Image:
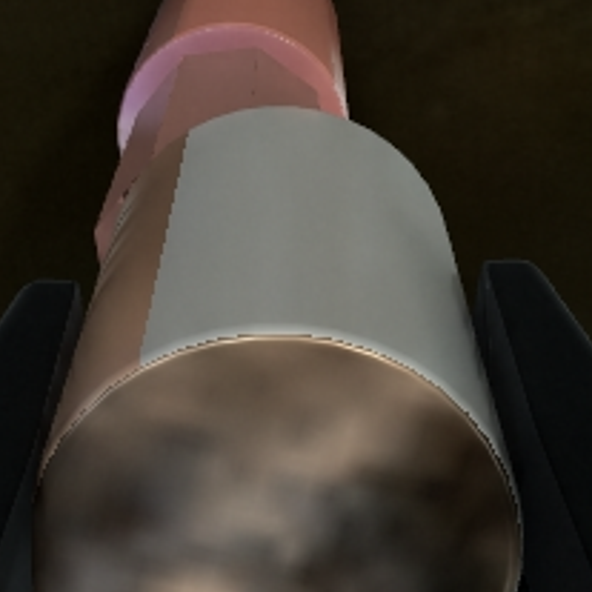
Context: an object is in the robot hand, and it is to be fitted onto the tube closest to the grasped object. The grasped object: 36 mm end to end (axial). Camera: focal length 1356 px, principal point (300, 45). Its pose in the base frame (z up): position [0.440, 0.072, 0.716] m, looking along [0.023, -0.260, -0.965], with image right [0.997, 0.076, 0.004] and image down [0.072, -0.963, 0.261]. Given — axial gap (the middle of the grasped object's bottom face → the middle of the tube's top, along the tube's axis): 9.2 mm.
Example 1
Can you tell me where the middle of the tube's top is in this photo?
(215, 261)
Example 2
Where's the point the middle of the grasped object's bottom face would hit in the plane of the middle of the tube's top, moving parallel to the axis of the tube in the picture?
(281, 217)
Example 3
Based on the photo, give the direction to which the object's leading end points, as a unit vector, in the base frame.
[0.00, 0.01, -1.00]
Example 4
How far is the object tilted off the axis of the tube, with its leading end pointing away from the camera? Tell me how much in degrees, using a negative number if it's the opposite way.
-1
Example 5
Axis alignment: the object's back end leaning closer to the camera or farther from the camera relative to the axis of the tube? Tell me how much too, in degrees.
farther, 1°
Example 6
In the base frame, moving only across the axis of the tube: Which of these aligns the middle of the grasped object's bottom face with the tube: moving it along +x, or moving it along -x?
-x
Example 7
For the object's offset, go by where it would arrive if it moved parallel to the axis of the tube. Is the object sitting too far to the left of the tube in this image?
No
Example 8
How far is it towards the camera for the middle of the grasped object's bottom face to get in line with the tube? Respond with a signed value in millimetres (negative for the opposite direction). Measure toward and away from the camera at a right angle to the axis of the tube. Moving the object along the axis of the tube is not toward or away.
-4.4
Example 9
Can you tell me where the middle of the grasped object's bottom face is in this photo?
(280, 263)
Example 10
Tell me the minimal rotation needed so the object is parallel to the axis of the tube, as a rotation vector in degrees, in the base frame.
[-1, 0, 0]
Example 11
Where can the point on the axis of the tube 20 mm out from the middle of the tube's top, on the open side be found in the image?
(199, 379)
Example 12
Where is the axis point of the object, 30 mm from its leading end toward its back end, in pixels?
(275, 493)
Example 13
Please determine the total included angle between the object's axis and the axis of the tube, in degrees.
1°
